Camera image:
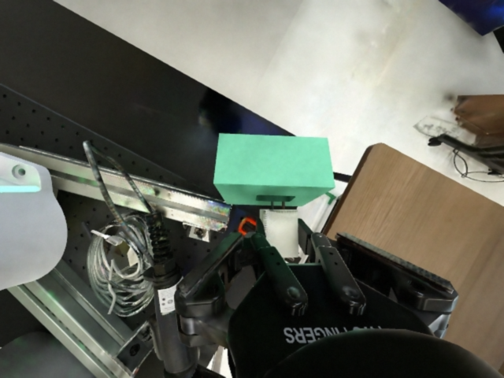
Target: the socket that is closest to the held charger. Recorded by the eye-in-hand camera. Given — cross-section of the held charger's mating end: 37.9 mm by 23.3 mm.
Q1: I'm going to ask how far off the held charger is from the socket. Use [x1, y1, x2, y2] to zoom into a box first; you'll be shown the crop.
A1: [240, 160, 340, 260]
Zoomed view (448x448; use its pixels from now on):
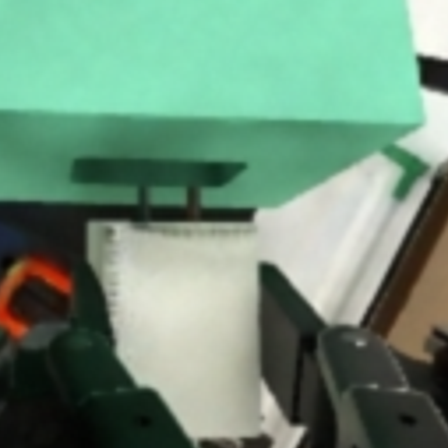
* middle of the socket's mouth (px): x=153, y=173
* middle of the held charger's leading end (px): x=168, y=185
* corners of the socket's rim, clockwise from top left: x=73, y=156, x=253, y=162, x=221, y=188, x=68, y=183
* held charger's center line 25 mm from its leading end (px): x=169, y=289
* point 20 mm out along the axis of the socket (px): x=155, y=253
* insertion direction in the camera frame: [0.03, -0.95, 0.31]
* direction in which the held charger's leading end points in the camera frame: [0.01, -0.99, 0.13]
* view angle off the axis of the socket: 75.6 degrees
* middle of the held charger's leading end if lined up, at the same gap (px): x=153, y=187
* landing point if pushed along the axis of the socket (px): x=168, y=171
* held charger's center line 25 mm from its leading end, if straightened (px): x=171, y=289

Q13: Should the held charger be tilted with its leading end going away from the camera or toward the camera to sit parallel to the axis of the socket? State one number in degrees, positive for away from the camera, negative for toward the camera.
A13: 10.6

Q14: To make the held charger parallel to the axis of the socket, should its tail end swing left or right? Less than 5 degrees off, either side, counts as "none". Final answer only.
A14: none

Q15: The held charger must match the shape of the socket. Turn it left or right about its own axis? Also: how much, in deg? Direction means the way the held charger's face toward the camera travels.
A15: 6.6 degrees left

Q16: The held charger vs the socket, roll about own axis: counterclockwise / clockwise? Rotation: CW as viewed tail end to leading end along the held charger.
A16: clockwise

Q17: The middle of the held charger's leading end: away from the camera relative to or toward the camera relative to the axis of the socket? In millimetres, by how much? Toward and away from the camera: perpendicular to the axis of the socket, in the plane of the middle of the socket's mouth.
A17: Can't tell exactly from this view: probably between 15.0 mm toward and 1.0 mm away. A closer look or another angle would help.
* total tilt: 10.6 degrees
